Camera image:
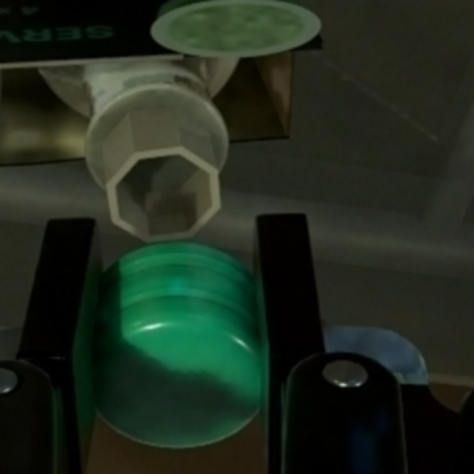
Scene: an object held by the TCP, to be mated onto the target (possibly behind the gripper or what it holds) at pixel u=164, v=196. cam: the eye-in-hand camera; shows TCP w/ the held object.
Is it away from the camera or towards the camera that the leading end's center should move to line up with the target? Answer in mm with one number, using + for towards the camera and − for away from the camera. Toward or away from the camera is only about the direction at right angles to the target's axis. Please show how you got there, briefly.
Leading end at (177,309), target at (164,196)
Gap along the axis ≈ 33.0 mm
Pushed straight on, it lands at (157,182)
Its miss has a component of 14.9 px towards the camera
Scale that way ≈ 4.85 px/mm
Offset = 14.9 / 4.85 = 3.1 mm
Final answer: -3.1

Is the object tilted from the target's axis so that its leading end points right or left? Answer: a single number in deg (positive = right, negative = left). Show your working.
Leading end at (177,309)
10 mm back along its center line: (176,356)
If it were straight, that would be at (184,356)
The difference has a component of 7.1 px left
At about 7.17 px/mm, that's 7.1 / 7.17 = 1.0 mm
Its back end leans asin(1.0 / 10) = 6° that way, so its leading end points right
Final answer: 6
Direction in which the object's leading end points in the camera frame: [0.01, -0.66, 0.75]
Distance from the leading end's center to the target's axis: 3.2 mm
